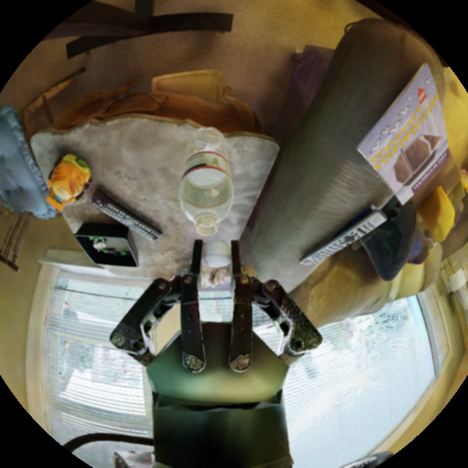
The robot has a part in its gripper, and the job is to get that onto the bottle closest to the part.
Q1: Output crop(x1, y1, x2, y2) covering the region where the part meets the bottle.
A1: crop(170, 170, 270, 270)
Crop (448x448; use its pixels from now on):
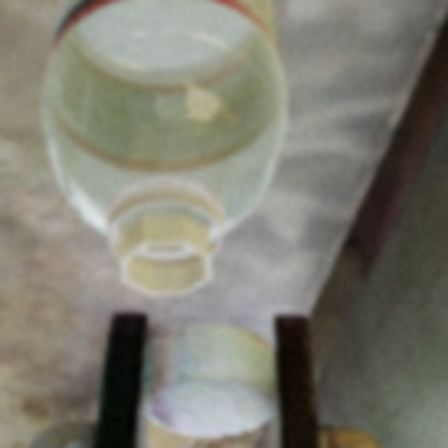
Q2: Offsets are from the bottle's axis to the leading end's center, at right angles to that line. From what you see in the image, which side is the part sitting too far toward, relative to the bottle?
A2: The right
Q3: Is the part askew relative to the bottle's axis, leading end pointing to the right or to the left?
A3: right
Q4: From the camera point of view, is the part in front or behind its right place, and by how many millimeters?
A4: In front, 10 mm
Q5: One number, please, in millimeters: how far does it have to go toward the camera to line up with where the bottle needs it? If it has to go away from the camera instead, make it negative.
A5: -10 mm
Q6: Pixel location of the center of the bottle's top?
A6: [166, 269]
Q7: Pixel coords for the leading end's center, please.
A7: [208, 359]
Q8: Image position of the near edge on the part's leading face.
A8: [208, 323]
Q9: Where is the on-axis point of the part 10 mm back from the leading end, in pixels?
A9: [207, 406]
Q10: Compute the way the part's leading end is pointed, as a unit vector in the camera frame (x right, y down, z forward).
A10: [-0.04, -0.83, 0.56]
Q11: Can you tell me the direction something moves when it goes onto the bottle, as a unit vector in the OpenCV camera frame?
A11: [-0.10, -0.81, 0.57]
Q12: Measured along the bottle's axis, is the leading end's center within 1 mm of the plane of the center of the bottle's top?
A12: no
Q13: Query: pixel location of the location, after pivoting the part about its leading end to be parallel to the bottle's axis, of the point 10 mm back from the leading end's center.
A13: [211, 405]
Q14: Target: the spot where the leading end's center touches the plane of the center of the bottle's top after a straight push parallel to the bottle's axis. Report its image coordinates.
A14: [201, 240]
